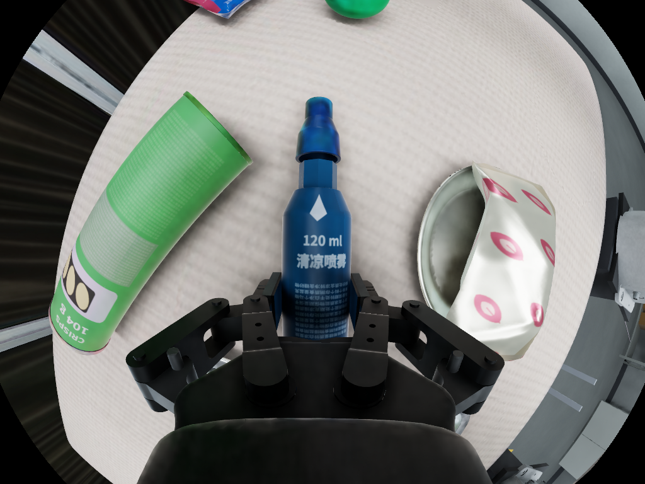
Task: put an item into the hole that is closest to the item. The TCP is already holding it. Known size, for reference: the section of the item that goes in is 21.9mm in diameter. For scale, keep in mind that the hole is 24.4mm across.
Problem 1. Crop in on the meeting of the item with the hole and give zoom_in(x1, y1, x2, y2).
zoom_in(240, 110, 430, 300)
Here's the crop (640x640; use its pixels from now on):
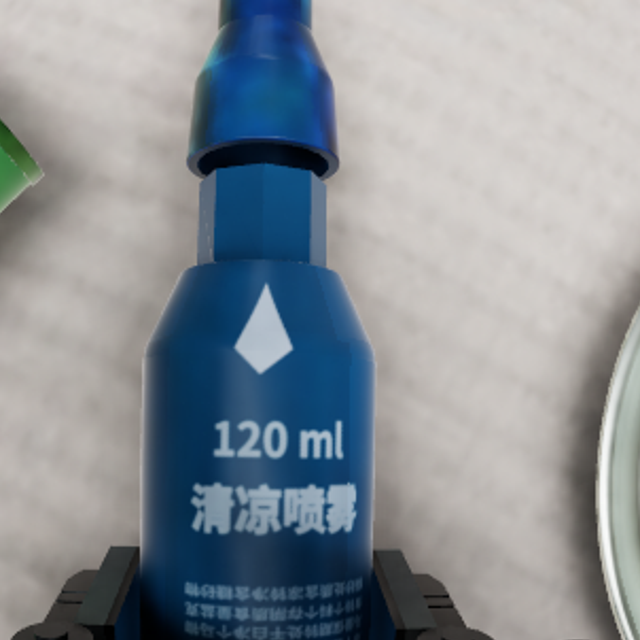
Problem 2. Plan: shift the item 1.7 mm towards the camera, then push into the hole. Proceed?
Not yet. That move goes the wrong way. Shift the item 1.7 mm away from the camera. Then guide it straight in.
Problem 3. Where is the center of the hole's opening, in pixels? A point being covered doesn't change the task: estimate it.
(263, 166)
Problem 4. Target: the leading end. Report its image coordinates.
(263, 183)
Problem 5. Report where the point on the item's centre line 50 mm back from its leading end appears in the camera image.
(257, 453)
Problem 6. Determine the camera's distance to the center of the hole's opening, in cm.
15.8 cm
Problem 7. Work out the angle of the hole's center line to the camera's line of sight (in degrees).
70°
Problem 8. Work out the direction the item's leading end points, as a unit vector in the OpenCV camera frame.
[0.02, -1.00, -0.01]
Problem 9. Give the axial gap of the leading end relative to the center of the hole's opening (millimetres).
4.1 mm
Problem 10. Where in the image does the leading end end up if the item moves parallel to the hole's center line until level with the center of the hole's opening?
(263, 163)
